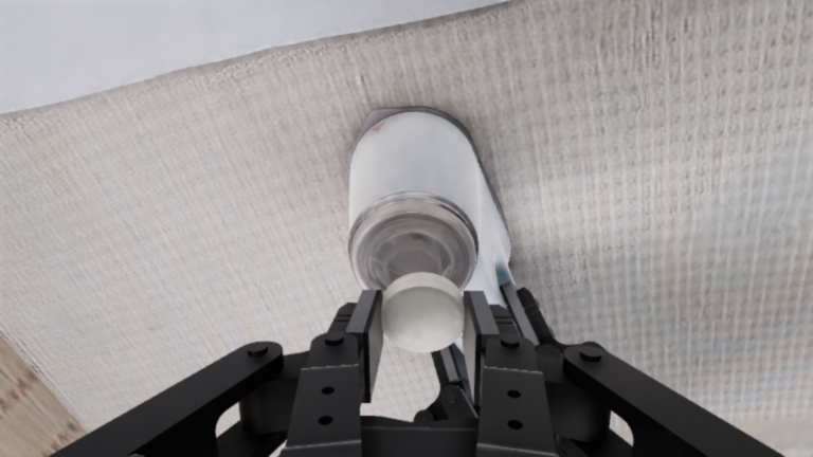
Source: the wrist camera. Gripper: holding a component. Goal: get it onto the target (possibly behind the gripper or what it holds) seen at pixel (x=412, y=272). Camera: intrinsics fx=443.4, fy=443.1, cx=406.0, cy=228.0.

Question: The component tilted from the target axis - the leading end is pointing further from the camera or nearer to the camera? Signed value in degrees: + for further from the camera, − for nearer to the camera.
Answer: 0.7
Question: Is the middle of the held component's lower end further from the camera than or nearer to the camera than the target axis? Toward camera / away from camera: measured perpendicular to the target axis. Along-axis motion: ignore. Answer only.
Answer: further
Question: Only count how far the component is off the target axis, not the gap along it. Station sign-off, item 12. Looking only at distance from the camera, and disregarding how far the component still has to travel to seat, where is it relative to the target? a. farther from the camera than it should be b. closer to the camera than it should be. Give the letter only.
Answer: a
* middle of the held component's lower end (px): (422, 306)
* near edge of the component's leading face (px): (423, 272)
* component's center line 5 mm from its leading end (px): (422, 315)
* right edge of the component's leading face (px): (464, 307)
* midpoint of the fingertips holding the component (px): (422, 323)
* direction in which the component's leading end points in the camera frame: [0.03, -0.48, 0.88]
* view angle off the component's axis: 38.4°
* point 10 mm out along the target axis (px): (412, 287)
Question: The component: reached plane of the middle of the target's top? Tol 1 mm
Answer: no
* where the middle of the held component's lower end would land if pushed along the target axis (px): (422, 277)
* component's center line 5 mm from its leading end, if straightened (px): (422, 315)
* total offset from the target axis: 5 mm
